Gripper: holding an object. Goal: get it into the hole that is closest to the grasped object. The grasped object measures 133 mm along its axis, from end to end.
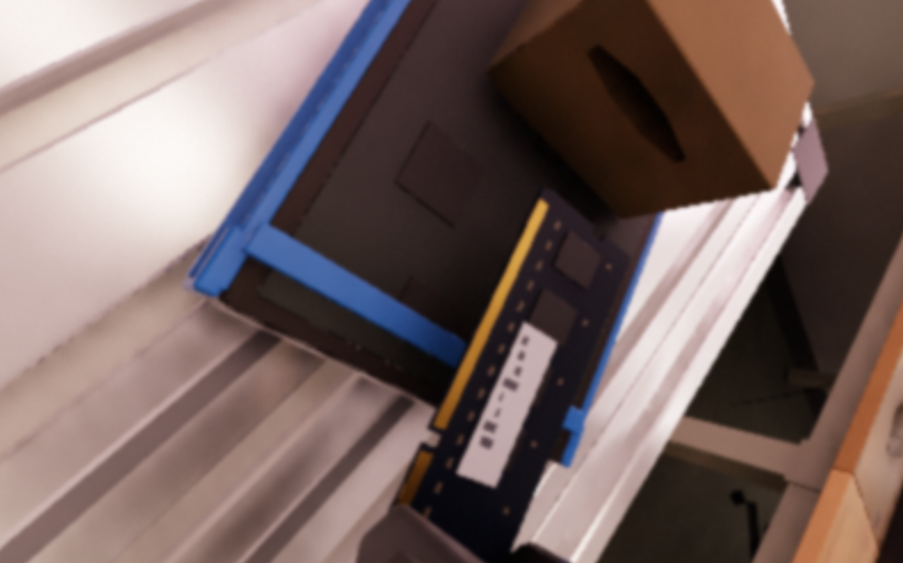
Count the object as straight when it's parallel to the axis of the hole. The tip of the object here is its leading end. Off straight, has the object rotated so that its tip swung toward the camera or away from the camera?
Toward the camera
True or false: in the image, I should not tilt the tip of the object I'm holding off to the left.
True
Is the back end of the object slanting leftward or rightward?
It slants rightward.
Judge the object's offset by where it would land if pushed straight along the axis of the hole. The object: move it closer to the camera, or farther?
Closer
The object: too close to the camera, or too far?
Too far
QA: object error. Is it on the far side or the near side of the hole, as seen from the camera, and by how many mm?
Far side, 7.9 mm
